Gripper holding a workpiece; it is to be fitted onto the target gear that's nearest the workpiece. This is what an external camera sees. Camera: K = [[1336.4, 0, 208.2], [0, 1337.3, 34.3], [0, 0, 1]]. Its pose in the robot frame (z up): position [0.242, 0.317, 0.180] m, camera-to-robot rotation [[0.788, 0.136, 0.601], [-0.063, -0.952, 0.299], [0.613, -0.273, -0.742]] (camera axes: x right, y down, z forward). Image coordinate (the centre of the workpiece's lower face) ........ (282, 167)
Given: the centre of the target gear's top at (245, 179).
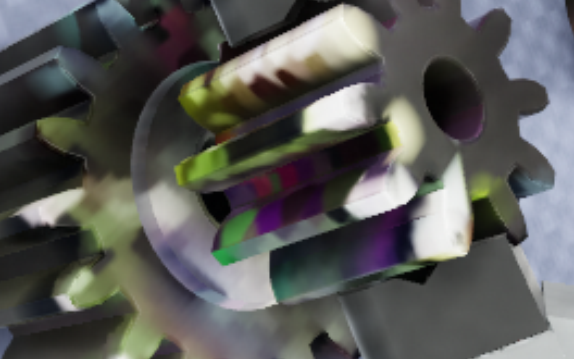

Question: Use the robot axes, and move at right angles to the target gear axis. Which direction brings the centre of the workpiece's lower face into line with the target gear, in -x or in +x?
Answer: -x

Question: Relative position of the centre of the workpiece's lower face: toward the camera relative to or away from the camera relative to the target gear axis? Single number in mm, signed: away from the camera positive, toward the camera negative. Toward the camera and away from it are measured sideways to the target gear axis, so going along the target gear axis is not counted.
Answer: 3

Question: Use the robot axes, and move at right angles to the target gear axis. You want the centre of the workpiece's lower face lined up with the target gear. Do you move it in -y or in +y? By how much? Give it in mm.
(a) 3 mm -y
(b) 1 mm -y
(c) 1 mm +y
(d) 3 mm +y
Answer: b

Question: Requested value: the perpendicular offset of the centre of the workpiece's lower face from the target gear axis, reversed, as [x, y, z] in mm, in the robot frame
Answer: [-2.6, -0.8, 0.0]

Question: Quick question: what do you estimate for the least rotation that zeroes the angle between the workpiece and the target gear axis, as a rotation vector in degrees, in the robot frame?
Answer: [4, 0, 0]

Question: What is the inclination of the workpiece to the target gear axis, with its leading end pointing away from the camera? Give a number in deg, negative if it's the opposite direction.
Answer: -1

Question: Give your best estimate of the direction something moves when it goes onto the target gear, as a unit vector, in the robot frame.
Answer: [0.00, 0.00, -1.00]

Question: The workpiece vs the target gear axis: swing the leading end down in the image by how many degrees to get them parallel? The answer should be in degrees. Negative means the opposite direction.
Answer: -3
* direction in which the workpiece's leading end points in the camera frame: [-0.61, 0.33, 0.72]
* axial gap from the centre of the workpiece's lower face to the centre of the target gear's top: 3 mm
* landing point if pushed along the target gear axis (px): (263, 173)
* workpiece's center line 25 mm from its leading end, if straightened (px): (456, 114)
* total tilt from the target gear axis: 4 deg
